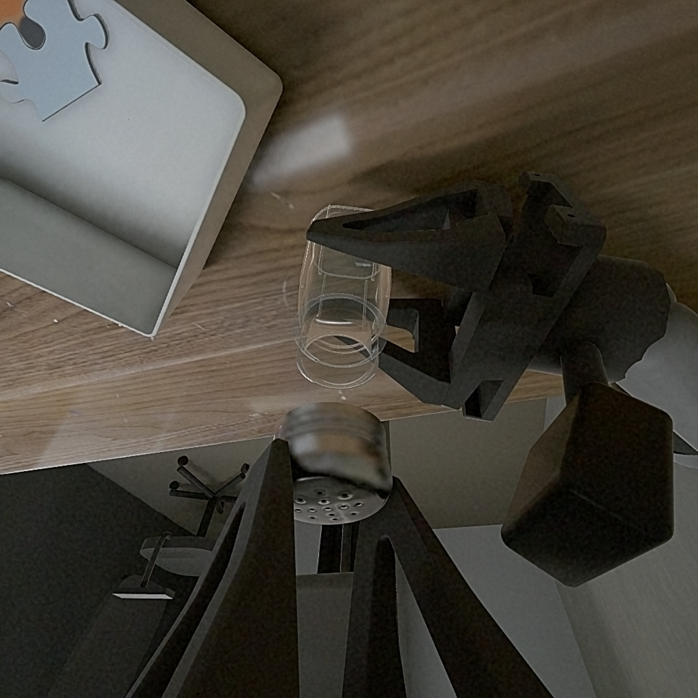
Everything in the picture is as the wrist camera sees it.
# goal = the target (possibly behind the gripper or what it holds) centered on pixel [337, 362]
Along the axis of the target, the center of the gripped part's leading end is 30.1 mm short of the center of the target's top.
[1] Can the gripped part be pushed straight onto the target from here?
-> Not yet. Swing the gripped part's rear end 3° left, pivoting on its leading end. Shift the gripped part 1.8 mm closer to the camera. Then guide it straight on.
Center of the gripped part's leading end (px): (330, 436)
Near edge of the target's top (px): (340, 330)
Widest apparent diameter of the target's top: 83 px
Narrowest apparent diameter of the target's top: 59 px
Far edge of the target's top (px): (334, 389)
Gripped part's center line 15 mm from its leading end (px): (328, 484)
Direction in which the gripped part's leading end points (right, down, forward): [-0.01, -0.67, 0.74]
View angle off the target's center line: 45°
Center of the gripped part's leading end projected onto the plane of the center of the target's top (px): (337, 365)
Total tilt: 3°
